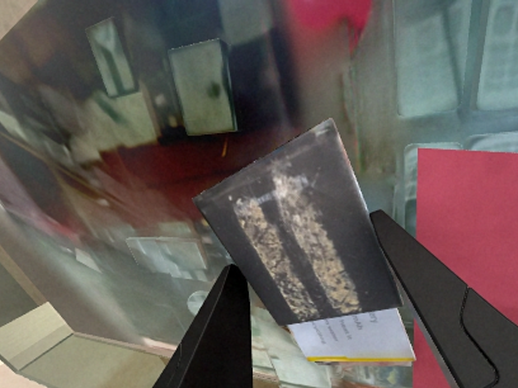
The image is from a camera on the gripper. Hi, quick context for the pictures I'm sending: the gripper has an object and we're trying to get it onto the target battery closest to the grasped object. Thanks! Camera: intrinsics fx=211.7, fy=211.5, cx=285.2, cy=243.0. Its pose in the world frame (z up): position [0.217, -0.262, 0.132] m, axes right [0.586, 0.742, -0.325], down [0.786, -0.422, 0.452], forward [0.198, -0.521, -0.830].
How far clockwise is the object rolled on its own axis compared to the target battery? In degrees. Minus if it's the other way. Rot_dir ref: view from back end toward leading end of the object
0
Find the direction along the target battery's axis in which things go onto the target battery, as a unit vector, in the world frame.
[0.00, 0.00, -1.00]
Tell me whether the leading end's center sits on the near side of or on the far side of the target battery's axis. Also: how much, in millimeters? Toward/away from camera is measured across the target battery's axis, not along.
31.1 mm to the near side
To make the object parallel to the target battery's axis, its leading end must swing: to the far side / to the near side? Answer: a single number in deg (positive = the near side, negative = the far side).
0
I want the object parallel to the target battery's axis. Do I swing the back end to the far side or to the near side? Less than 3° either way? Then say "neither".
neither
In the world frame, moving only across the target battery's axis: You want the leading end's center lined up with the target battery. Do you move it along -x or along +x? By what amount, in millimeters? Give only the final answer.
36.0 mm +x
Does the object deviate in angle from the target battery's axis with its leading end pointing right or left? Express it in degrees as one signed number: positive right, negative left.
-5
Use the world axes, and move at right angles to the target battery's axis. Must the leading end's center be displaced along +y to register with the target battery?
No
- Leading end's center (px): [299, 247]
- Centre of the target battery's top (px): [327, 306]
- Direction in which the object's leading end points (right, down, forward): [0.25, -0.48, 0.84]
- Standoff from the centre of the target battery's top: 6.5 mm
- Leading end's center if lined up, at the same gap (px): [325, 315]
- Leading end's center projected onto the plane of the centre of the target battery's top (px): [303, 240]
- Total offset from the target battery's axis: 37.5 mm
